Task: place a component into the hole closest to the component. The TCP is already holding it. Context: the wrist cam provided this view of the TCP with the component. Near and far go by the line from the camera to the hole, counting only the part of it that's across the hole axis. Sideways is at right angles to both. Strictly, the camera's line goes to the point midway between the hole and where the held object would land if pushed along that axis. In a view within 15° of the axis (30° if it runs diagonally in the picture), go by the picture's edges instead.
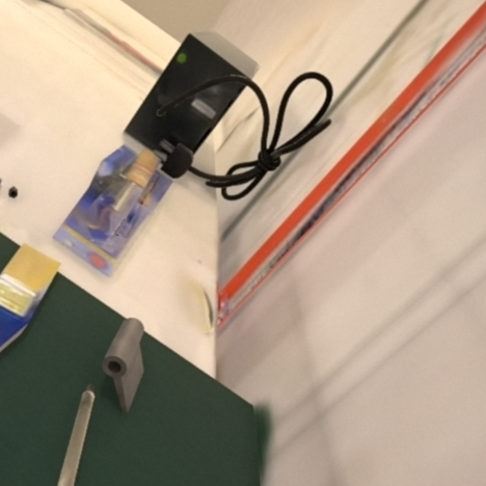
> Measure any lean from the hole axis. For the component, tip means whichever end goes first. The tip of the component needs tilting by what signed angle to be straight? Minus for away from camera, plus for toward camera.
+8°

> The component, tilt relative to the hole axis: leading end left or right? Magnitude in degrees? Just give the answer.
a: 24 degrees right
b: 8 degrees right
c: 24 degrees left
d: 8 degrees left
d

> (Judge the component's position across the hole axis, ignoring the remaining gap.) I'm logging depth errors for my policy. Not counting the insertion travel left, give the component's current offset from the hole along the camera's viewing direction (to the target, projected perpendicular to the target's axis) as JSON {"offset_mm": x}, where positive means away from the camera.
{"offset_mm": 4.1}
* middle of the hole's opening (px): (114, 366)
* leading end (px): (91, 385)
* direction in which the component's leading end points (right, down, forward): [0.06, -0.33, 0.94]
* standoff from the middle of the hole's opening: 17.6 mm
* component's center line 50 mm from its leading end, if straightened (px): (57, 451)
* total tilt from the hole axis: 11 degrees
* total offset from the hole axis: 8.0 mm
